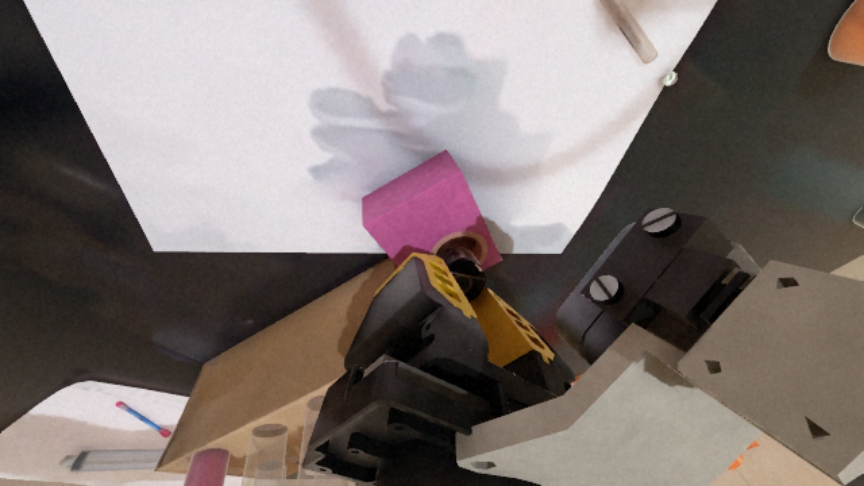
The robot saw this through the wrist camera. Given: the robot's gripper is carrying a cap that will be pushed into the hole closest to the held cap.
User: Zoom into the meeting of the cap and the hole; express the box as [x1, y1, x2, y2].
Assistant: [380, 200, 520, 340]
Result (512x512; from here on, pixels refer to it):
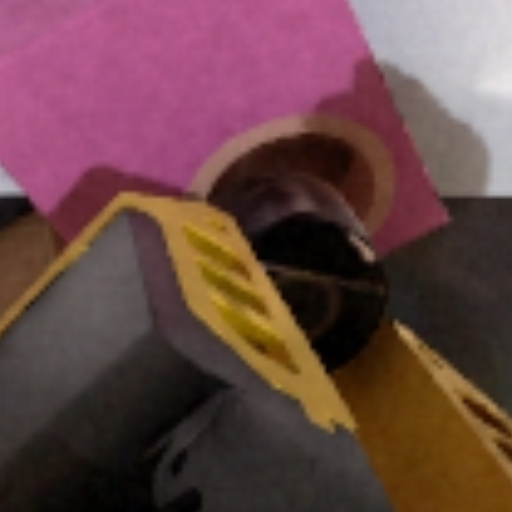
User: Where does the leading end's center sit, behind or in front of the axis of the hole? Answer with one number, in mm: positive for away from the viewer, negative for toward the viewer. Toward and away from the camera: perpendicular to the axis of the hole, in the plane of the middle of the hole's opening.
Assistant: 4.0
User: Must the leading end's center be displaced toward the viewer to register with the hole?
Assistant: Yes
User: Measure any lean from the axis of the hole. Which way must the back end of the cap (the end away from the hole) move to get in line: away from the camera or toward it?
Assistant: Away from the camera
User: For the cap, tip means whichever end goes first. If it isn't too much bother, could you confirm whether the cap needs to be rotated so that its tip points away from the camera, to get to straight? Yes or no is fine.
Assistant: No
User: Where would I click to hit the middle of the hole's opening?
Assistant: (289, 205)
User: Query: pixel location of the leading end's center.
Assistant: (273, 249)
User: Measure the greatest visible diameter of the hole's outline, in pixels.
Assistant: 179
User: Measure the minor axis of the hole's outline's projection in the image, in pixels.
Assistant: 128
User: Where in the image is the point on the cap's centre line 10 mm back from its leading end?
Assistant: (285, 276)
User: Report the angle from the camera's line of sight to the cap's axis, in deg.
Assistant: 30
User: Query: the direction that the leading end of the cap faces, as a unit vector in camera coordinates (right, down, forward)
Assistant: [-0.13, -0.38, 0.91]
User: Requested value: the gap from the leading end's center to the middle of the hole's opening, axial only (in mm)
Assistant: 4.6
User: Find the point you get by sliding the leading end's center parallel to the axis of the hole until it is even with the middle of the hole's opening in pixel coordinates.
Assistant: (266, 232)
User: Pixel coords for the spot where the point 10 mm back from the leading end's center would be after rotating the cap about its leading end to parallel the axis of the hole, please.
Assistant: (288, 289)
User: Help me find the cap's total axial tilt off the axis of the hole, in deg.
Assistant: 16
